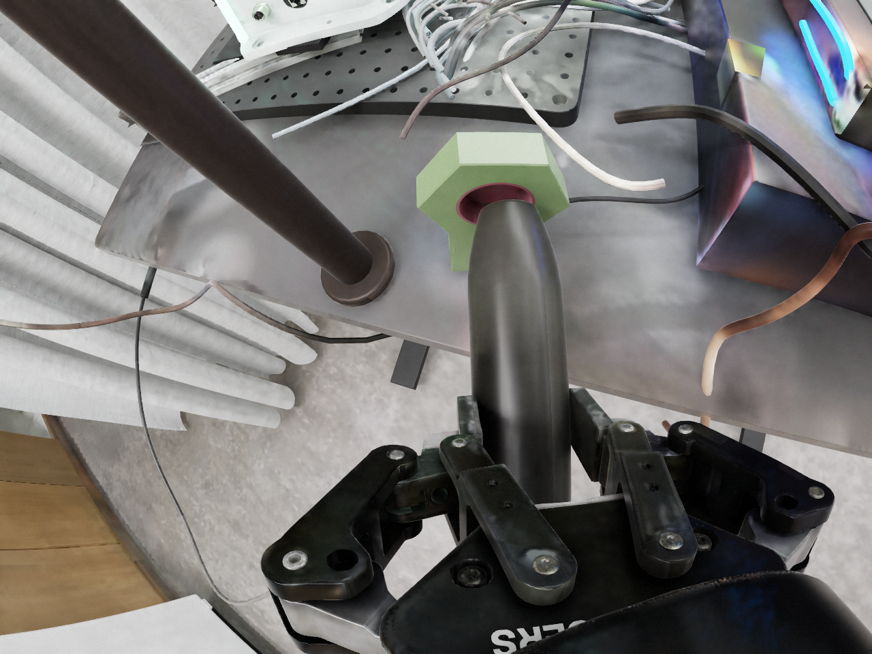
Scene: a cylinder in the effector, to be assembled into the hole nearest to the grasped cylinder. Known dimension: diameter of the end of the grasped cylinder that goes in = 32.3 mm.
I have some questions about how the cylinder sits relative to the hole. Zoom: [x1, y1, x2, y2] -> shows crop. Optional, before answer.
[250, 150, 710, 610]
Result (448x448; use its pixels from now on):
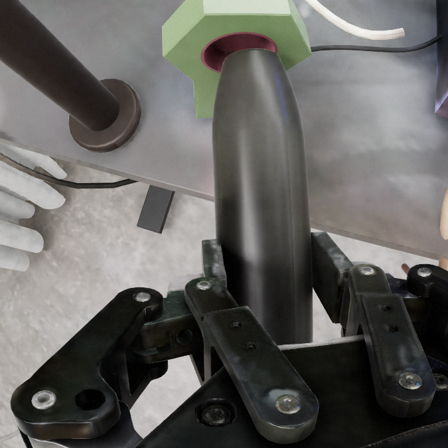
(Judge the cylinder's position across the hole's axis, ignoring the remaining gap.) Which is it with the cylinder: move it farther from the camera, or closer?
Move it farther from the camera, 2.3 mm.
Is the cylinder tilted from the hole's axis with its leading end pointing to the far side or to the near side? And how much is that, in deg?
near side, 9.1°
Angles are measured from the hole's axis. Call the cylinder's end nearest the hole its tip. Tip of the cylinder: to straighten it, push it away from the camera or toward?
Away
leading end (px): (251, 58)
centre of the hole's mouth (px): (239, 54)
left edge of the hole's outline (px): (203, 59)
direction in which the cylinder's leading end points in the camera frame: [-0.04, -0.99, 0.12]
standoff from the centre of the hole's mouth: 4.0 mm
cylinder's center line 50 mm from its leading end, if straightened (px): (264, 166)
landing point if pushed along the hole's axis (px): (250, 50)
